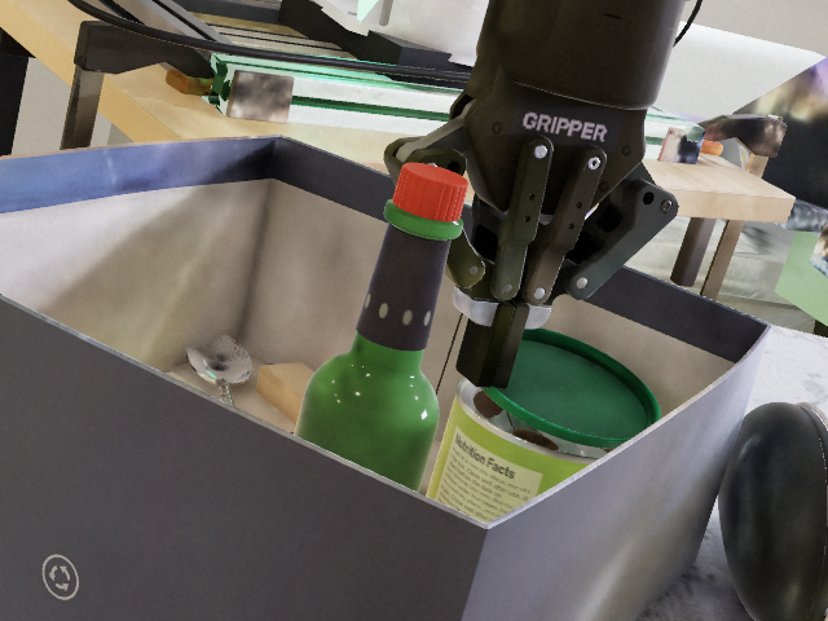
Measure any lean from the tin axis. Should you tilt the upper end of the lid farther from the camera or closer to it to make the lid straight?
farther

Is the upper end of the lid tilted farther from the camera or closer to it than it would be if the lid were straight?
closer

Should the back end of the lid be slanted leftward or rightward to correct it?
It should be slanted leftward.
